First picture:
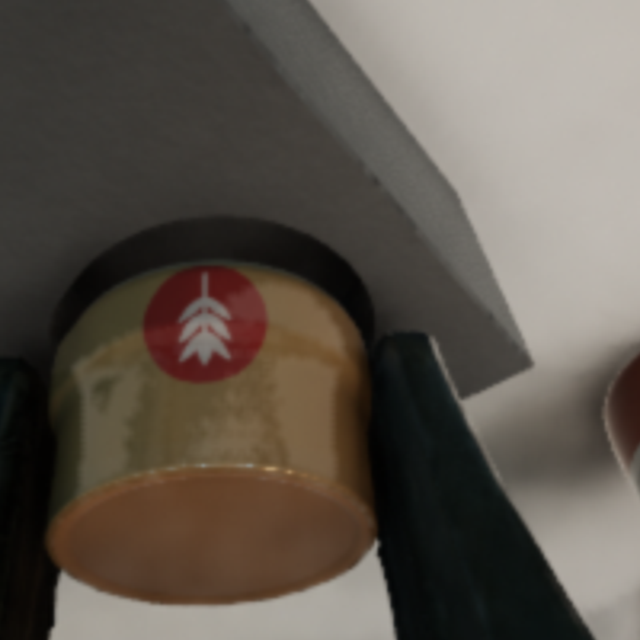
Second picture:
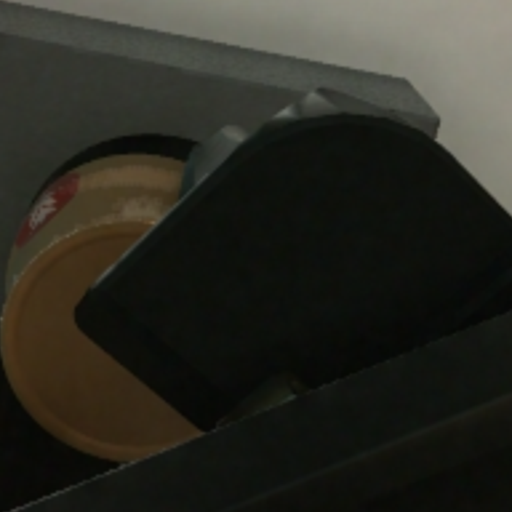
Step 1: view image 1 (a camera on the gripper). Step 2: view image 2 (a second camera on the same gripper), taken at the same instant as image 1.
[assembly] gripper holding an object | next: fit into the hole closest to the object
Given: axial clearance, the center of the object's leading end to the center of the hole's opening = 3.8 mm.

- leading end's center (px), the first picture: (213, 356)
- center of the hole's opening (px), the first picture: (215, 340)
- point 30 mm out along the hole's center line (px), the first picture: (221, 600)
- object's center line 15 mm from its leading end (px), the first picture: (213, 482)
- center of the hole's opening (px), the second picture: (156, 276)
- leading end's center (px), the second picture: (143, 277)
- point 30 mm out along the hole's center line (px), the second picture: (131, 357)
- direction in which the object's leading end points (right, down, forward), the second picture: [0.05, -0.34, 0.94]
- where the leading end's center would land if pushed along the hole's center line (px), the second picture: (146, 269)
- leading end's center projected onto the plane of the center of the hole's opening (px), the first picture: (212, 331)
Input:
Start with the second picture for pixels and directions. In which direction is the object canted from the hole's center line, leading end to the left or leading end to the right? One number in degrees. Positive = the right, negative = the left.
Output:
-4
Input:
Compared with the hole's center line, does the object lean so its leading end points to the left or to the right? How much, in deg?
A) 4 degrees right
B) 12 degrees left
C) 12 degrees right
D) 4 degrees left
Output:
D
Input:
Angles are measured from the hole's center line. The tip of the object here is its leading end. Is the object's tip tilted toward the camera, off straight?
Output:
Yes.
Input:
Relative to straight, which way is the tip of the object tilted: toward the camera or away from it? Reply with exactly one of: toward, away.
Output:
toward
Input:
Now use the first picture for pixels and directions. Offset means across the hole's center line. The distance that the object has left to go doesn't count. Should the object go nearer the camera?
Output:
No
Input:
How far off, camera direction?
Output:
1.6 mm too close to the camera.
